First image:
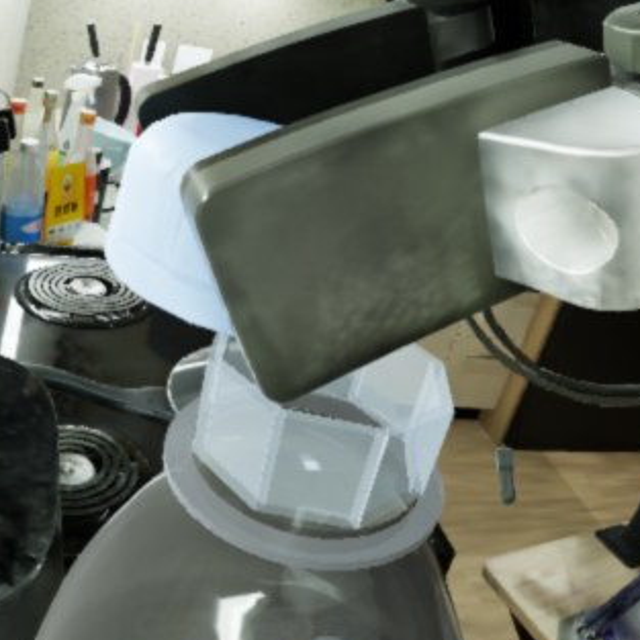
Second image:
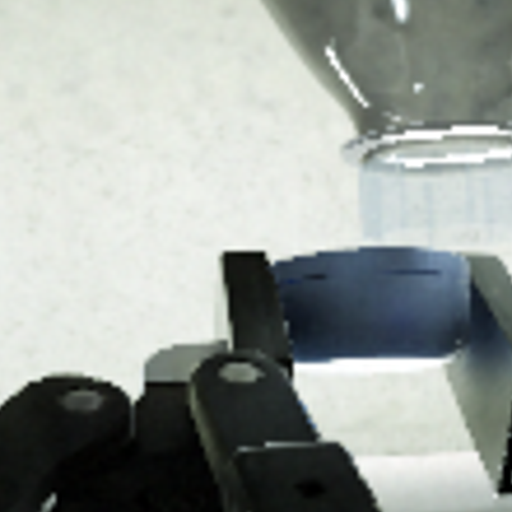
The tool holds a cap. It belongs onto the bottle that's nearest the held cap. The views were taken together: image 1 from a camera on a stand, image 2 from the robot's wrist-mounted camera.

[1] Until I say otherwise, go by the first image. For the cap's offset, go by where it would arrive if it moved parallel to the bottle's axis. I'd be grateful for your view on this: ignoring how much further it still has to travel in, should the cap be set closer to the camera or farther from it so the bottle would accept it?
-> closer
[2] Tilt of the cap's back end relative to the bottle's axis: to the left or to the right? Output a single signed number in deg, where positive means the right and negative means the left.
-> 4
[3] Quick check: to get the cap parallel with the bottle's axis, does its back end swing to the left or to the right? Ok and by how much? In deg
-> left, 4°
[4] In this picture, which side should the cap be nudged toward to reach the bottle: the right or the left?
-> It should be nudged toward the right.
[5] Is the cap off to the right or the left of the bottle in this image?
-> The left
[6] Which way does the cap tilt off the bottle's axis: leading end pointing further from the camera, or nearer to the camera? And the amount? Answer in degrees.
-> nearer, 1°
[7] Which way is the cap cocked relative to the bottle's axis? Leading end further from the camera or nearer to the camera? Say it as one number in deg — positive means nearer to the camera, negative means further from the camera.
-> 1
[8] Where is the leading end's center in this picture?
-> (247, 276)
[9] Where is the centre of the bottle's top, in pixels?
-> (333, 359)
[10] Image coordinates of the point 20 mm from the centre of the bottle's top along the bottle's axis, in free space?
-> (388, 175)
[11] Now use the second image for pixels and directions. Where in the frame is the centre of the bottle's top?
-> (450, 238)
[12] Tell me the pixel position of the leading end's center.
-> (363, 267)
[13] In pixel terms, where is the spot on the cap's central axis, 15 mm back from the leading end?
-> (368, 365)
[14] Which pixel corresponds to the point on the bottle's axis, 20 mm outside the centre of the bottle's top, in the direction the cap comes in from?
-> (455, 374)
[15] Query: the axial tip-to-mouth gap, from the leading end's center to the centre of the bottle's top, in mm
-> 3.3 mm
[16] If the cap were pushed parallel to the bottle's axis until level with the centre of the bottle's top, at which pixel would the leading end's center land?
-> (363, 245)
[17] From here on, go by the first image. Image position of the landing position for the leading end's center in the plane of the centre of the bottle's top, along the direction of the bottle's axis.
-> (241, 303)
